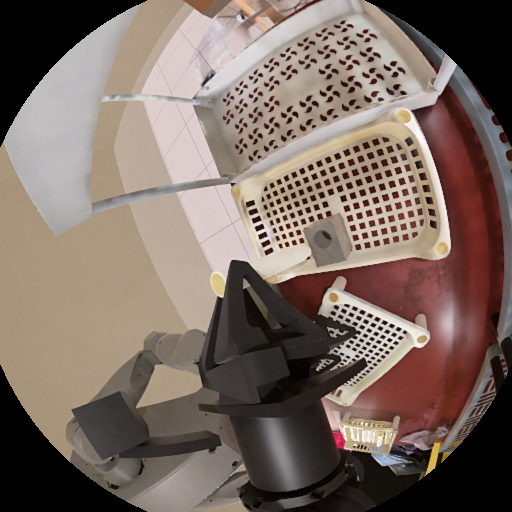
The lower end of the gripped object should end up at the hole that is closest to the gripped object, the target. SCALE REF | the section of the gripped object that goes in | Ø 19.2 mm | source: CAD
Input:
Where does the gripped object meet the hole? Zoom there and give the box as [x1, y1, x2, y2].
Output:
[280, 200, 380, 300]
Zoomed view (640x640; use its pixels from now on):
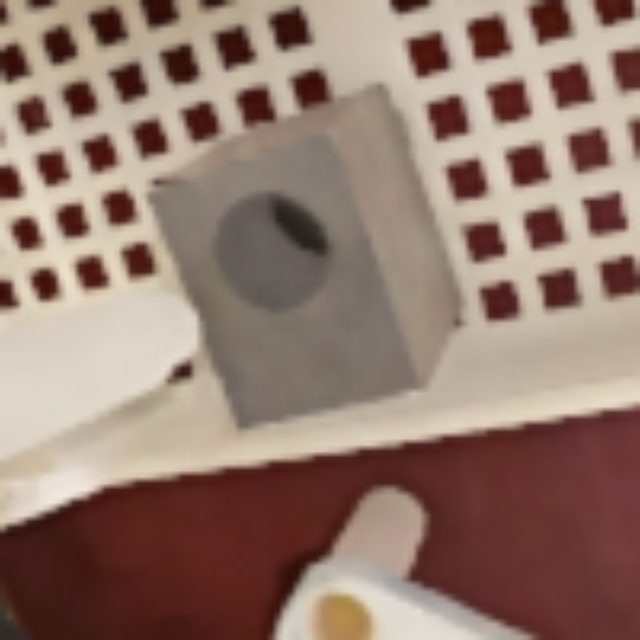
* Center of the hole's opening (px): (271, 253)
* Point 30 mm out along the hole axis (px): (222, 301)
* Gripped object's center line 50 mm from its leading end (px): (39, 378)
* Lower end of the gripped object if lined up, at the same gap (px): (245, 278)

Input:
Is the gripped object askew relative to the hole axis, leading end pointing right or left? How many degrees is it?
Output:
Right, 4.7°

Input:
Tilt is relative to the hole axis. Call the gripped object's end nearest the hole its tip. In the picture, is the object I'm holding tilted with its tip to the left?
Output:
No
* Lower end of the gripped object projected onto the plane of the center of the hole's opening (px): (196, 301)
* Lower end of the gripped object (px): (167, 328)
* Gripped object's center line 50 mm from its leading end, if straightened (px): (54, 431)

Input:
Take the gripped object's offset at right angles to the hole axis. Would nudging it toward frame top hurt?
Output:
No

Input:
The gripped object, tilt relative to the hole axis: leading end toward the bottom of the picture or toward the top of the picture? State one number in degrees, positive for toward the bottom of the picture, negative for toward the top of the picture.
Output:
9.8

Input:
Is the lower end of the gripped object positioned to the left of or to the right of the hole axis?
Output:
Left

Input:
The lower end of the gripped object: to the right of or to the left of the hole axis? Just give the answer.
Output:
Left
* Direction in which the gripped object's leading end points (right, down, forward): [0.64, -0.19, 0.74]

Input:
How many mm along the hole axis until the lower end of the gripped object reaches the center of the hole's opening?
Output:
Hard to tell at this size: about 6 to 33 mm. A closer look would help.
